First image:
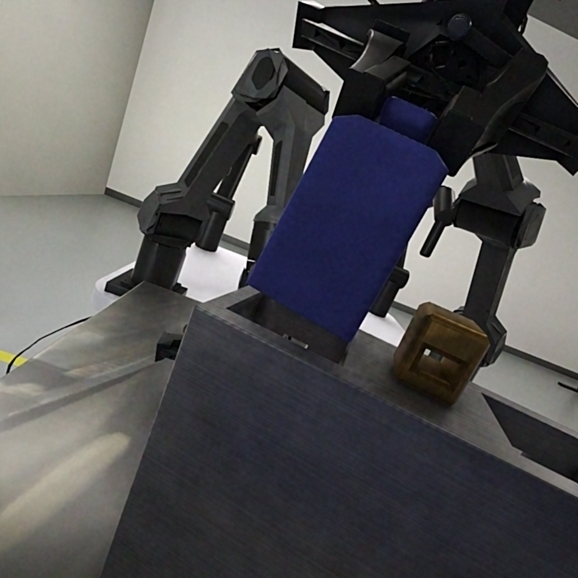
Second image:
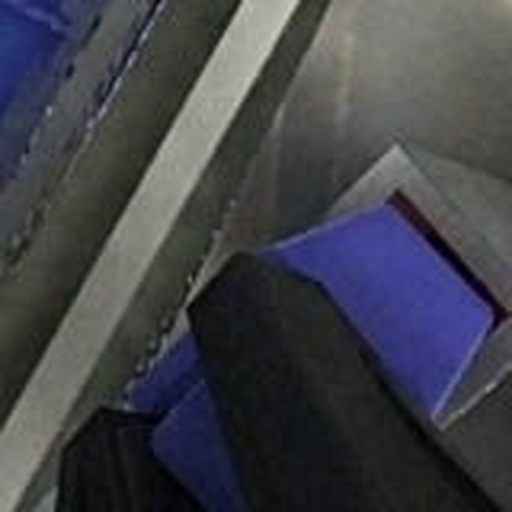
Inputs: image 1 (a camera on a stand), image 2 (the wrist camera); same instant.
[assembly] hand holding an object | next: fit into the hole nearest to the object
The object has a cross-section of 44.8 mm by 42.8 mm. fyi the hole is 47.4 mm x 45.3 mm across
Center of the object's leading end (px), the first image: (304, 308)
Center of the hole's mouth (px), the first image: (297, 321)
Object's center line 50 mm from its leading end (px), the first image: (363, 200)
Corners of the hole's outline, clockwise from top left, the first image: (226, 308), (265, 290), (354, 332), (342, 366)
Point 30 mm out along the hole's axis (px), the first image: (325, 256)
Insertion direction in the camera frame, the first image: [-0.37, 0.90, 0.24]
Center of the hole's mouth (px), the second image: (391, 309)
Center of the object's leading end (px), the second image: (383, 313)
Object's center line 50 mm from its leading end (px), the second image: (311, 376)
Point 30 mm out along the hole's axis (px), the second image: (349, 320)
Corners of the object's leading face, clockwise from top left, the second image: (383, 196), (500, 317), (383, 423), (273, 310)
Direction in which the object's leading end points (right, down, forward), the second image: [0.20, -0.21, 0.96]
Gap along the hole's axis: 6.4 mm
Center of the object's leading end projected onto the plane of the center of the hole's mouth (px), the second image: (391, 311)
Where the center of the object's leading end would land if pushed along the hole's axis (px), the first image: (298, 321)

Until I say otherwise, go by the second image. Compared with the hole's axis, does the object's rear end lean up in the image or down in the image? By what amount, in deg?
Down, 9.8°

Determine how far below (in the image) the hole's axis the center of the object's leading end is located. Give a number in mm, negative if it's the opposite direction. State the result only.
0.5

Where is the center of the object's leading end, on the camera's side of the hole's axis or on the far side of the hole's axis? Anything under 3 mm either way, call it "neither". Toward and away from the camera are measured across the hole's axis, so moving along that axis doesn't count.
neither

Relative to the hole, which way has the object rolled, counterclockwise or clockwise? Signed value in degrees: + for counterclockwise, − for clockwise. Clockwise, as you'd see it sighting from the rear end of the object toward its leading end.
0.6

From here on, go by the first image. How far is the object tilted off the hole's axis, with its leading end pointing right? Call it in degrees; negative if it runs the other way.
-5.5

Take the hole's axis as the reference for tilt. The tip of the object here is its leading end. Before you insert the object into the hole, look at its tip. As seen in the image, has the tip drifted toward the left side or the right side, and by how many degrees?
The left side, 5.5 degrees
